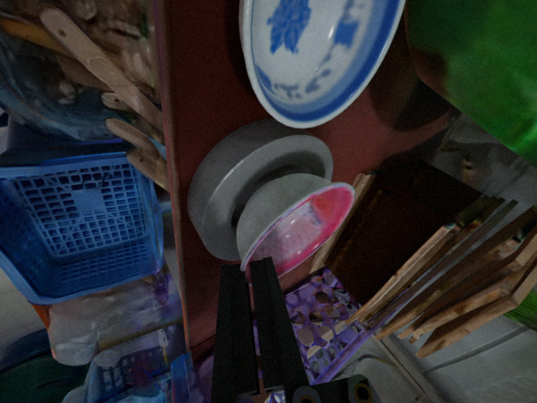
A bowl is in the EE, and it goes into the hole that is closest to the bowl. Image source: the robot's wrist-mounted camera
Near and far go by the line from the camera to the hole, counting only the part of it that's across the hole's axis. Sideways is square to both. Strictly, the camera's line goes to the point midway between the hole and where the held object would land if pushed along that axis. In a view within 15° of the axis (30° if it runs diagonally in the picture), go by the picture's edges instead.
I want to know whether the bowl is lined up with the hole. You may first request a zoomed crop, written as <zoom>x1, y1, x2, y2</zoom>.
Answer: <zoom>170, 80, 360, 270</zoom>
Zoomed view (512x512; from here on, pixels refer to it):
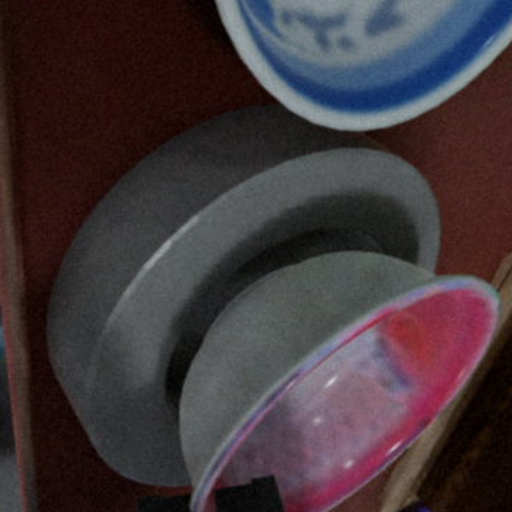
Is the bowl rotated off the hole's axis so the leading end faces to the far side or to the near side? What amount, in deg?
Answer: near side, 5.0°
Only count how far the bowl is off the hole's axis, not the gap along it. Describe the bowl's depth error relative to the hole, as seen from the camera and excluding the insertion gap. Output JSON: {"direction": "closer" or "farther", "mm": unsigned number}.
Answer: {"direction": "closer", "mm": 15}
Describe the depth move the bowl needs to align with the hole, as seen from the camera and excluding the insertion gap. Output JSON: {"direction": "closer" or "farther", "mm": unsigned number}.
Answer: {"direction": "farther", "mm": 15}
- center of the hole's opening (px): (285, 343)
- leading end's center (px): (268, 328)
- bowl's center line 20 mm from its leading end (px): (316, 382)
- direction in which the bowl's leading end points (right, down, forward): [-0.57, -0.65, 0.50]
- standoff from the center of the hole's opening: 3 mm
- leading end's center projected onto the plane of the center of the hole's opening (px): (262, 321)
